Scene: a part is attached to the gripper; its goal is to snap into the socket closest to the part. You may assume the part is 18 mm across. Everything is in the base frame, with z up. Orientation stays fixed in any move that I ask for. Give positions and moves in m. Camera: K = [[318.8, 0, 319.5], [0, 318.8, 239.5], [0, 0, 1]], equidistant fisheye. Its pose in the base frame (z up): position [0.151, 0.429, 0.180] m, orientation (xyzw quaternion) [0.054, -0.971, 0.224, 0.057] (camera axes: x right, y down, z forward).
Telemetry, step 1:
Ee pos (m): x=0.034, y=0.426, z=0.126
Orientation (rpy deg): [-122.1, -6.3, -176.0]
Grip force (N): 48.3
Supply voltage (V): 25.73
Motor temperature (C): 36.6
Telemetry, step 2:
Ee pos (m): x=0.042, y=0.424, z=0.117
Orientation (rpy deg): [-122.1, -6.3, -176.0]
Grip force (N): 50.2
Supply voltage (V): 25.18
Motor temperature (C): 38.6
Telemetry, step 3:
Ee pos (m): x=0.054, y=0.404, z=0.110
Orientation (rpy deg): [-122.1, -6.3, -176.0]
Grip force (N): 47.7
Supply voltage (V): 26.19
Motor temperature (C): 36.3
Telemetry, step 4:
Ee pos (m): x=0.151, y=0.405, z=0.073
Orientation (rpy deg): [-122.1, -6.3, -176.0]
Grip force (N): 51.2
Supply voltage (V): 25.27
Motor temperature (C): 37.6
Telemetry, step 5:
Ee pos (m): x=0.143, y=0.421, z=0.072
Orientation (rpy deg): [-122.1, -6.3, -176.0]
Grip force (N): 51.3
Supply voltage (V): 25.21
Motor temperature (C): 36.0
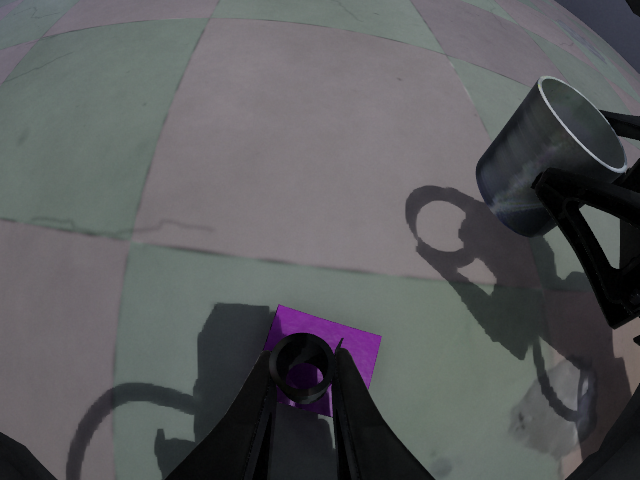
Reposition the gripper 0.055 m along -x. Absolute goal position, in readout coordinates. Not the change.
x=0.088, y=0.421, z=0.072
